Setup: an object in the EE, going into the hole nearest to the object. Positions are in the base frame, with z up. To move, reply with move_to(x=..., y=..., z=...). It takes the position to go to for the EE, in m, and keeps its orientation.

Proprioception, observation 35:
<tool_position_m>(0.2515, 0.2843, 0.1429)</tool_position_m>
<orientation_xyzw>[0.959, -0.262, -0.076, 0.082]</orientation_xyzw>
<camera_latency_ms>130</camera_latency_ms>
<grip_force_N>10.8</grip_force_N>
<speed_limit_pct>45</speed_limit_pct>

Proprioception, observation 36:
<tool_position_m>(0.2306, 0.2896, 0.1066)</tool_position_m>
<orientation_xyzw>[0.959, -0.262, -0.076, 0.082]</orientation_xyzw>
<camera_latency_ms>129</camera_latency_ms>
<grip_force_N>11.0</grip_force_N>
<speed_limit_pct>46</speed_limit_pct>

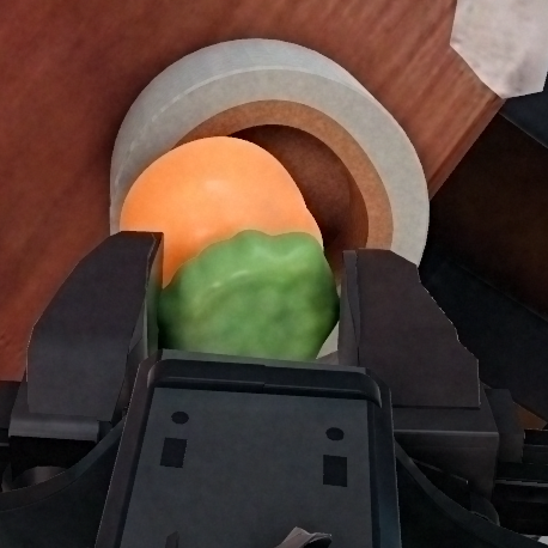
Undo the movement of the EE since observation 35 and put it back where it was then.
move_to(x=0.2515, y=0.2843, z=0.1429)
